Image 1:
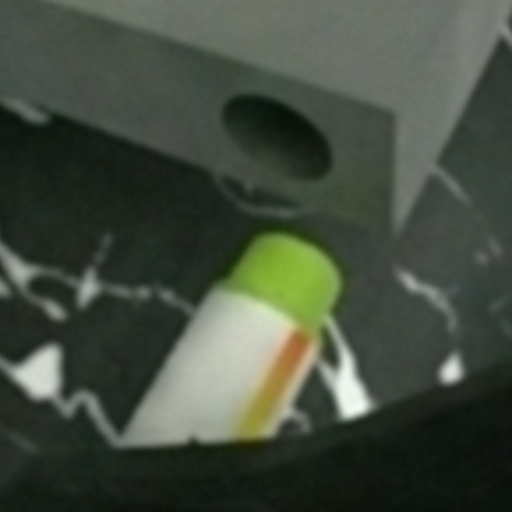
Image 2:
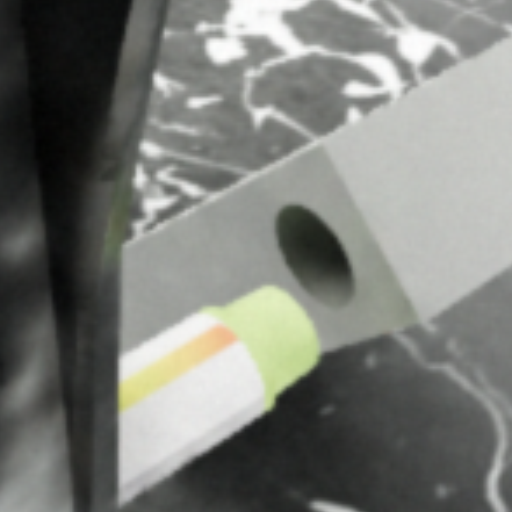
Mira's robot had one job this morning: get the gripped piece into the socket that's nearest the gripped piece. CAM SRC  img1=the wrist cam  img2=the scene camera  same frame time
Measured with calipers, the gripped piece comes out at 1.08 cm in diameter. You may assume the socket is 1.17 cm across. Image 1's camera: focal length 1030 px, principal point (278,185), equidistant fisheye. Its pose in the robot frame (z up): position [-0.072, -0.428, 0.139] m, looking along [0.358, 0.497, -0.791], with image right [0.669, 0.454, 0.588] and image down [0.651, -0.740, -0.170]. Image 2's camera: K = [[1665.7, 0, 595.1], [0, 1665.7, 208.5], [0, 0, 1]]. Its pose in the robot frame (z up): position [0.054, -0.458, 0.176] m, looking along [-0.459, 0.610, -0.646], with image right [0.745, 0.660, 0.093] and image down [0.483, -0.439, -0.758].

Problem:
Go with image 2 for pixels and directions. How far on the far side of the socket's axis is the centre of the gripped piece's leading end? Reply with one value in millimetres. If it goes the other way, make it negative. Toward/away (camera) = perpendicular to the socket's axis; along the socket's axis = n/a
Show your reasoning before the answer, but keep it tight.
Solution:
Image 2: leading end at (290,326), socket at (314,257)
Image 1: leading end at (297,263), socket at (276,138)
Let g be the gap along the axis, d the offset away from image 2's camera, and s the offset downward in image 2
s ≈ 4.4 mm
In image 2 it looks 5.2 mm out along the axis: 0.88 g + 0.48 d - 0.01 s = 5.2
In image 1 it looks 7.7 mm across the axis (right is positive): -0.88 d + 0.48 s = 7.7
Solving: g = 9.4 mm, d = -6.4 mm
Final answer: -6.4
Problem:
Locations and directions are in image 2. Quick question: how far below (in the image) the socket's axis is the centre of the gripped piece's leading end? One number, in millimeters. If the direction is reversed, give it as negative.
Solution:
4.4
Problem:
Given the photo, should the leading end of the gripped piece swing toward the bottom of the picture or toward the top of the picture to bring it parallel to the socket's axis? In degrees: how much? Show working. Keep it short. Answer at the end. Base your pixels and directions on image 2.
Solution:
Leading end at (290,326)
10 mm back along its center line: (203,379)
If it were straight, that would be at (203,380)
The difference has a component of 0.4 px toward the top of the picture
At about 11.2 px/mm, that's 0.4 / 11.2 = 0.0 mm
Its rear end leans asin(0.0 / 10) = 0° that way
Final answer: 0 degrees
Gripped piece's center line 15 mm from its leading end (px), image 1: (219,399)
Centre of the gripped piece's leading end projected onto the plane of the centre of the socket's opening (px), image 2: (365,279)
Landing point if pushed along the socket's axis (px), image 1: (342,186)
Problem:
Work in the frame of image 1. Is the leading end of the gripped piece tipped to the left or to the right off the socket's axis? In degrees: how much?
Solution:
0 degrees
